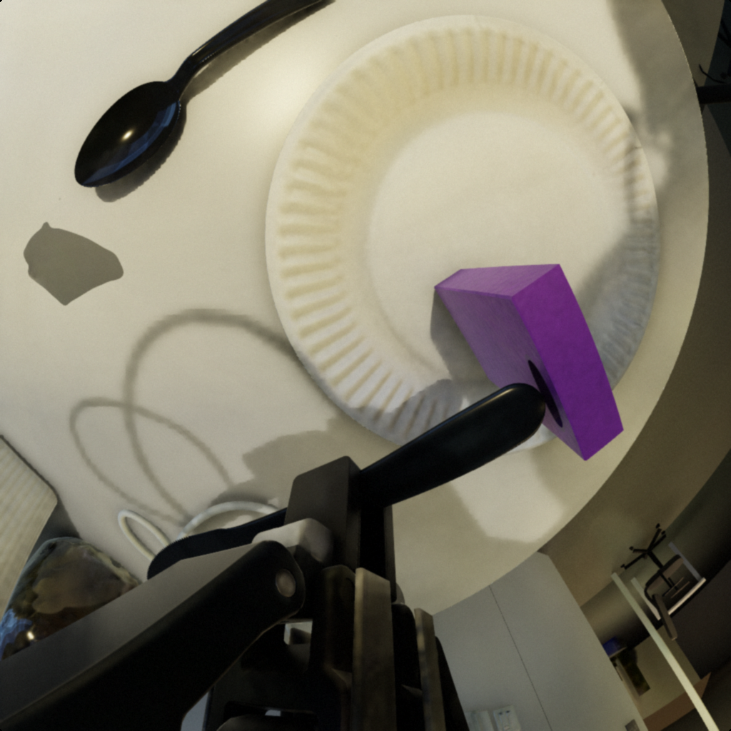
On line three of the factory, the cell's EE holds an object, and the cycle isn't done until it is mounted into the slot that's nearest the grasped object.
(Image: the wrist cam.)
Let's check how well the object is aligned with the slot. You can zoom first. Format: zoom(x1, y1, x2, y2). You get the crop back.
zoom(370, 260, 650, 540)
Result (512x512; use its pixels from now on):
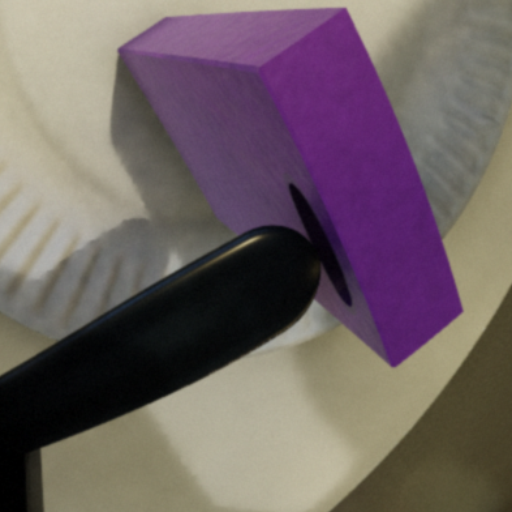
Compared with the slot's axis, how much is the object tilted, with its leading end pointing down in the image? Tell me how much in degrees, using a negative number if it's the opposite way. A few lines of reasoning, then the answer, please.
Leading end at (315, 252)
50 mm back along its center line: (48, 402)
If it were straight, that would be at (56, 421)
The difference has a component of 20.8 px up in the image
At about 6.0 px/mm, that's 20.8 / 6.0 = 3.5 mm
Its back end leans asin(3.5 / 50) = 4° that way, so its leading end points down in the image
Answer: 4
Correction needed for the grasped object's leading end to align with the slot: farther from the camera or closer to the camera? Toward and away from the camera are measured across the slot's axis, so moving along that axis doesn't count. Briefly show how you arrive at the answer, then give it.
Leading end at (315, 252), slot at (322, 248)
Gap along the axis ≈ 0.9 mm
Pushed straight in, it lands at (320, 249)
Its miss has a component of 2.9 px farther from the camera
Scale that way ≈ 1.55 px/mm
Offset = 2.9 / 1.55 = 1.9 mm
Answer: Closer
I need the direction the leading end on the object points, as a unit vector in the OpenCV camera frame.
[0.85, -0.50, -0.16]
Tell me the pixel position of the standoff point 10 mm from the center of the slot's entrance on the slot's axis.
(272, 283)
